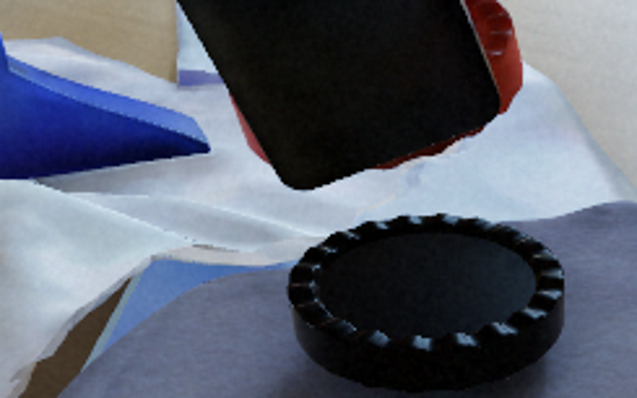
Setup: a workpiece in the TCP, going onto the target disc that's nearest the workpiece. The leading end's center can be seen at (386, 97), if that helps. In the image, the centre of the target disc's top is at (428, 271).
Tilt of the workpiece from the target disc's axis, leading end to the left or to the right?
right
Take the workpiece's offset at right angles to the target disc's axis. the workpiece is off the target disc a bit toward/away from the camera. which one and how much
away, 5 mm
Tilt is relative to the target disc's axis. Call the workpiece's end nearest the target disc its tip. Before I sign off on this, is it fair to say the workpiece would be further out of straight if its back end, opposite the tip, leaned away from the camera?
No
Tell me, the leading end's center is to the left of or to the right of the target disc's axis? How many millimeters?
4 mm left
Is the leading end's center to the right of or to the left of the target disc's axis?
left
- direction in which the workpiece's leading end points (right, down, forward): [0.14, 0.82, 0.56]
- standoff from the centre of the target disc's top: 19 mm
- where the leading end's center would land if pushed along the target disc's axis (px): (391, 249)
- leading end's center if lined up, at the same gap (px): (425, 115)
